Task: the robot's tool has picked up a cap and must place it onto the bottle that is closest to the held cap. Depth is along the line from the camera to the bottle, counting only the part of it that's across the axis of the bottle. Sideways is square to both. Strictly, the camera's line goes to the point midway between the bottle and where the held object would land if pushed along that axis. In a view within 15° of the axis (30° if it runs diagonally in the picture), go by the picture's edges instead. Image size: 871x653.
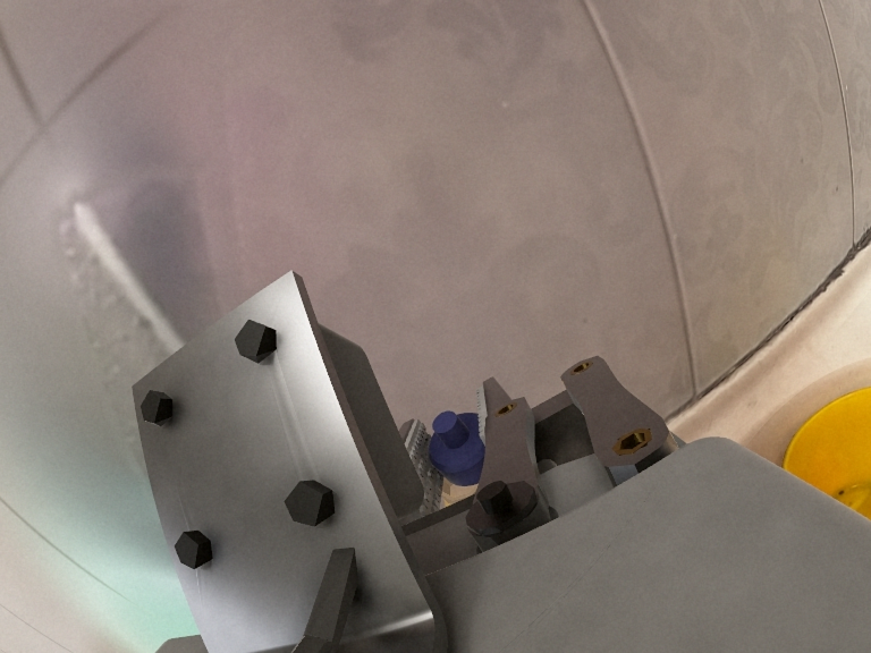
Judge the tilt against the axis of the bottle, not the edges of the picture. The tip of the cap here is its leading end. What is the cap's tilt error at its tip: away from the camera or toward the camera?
The tip is off by 4° away from the camera.
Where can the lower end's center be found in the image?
(472, 456)
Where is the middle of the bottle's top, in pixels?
(461, 478)
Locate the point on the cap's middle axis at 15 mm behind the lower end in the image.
(453, 433)
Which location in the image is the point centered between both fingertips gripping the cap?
(461, 428)
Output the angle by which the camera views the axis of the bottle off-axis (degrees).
44
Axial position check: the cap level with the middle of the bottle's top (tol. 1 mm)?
No
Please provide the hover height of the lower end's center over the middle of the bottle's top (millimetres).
8.5
